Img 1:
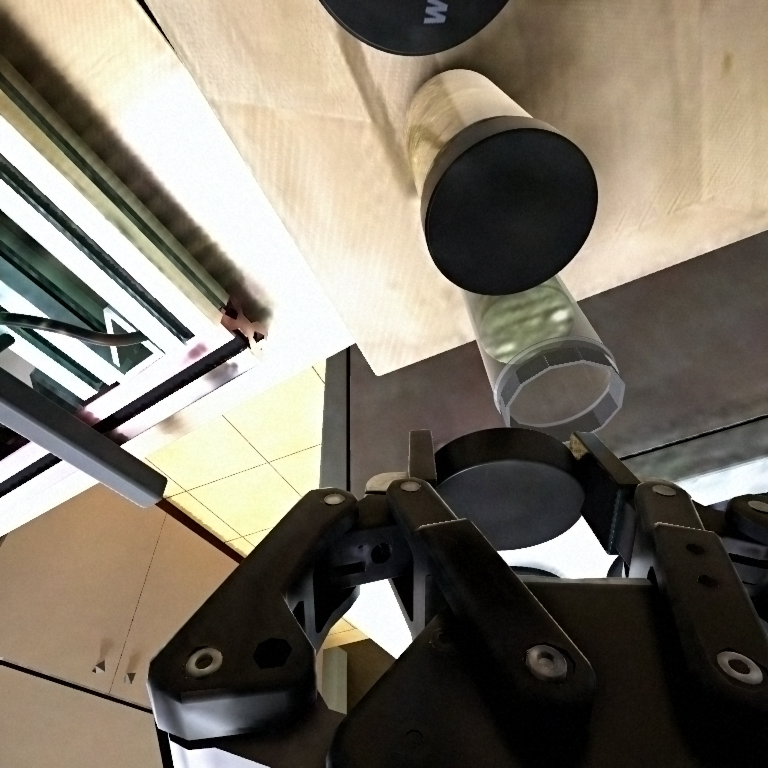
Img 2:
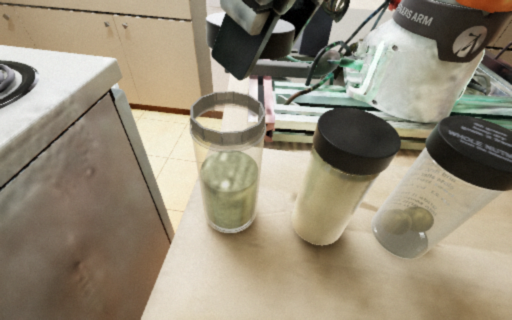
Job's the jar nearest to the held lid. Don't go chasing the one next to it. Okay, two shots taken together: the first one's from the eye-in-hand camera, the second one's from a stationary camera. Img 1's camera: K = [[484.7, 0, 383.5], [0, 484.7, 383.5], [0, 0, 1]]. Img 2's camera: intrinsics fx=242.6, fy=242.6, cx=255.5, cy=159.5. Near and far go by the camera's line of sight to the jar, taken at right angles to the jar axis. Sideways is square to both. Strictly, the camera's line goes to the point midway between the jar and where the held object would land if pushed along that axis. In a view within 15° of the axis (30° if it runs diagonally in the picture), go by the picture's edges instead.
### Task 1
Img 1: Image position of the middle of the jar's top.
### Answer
(564, 406)
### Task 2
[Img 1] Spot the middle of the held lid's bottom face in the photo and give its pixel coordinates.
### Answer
(498, 478)
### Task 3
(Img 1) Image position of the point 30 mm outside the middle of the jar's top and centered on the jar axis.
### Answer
(594, 470)
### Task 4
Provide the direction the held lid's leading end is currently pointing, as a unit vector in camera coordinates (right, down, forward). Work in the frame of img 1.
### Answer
[0.04, -0.67, 0.74]
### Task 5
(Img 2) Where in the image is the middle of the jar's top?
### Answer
(228, 109)
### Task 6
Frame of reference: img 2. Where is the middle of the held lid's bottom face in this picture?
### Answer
(249, 45)
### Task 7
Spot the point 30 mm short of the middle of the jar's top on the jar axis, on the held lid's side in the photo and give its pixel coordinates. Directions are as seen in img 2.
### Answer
(227, 59)
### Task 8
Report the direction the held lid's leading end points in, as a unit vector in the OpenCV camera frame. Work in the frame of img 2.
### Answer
[-0.10, 0.76, 0.64]
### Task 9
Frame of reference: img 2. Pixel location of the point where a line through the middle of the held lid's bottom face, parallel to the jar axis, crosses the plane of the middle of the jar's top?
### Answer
(247, 86)
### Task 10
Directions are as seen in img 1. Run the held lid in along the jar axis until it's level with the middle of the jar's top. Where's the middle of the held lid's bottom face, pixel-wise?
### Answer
(481, 420)
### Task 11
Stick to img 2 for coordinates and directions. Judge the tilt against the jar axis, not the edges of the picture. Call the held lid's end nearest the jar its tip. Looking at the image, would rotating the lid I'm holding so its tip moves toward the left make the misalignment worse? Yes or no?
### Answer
Yes
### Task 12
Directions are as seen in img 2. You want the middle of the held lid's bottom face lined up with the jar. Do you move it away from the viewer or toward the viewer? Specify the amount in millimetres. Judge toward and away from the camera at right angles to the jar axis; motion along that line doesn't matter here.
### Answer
28.1 mm toward
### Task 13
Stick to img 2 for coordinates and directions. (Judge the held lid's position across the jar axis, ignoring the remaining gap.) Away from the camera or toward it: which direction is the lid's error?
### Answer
Away from the camera.
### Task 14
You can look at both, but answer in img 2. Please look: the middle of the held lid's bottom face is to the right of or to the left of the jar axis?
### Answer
right
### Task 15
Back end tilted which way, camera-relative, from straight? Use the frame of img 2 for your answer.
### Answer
Away from the camera.
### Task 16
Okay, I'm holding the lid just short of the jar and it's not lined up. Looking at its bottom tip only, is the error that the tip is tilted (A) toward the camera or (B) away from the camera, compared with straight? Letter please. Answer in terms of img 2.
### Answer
A
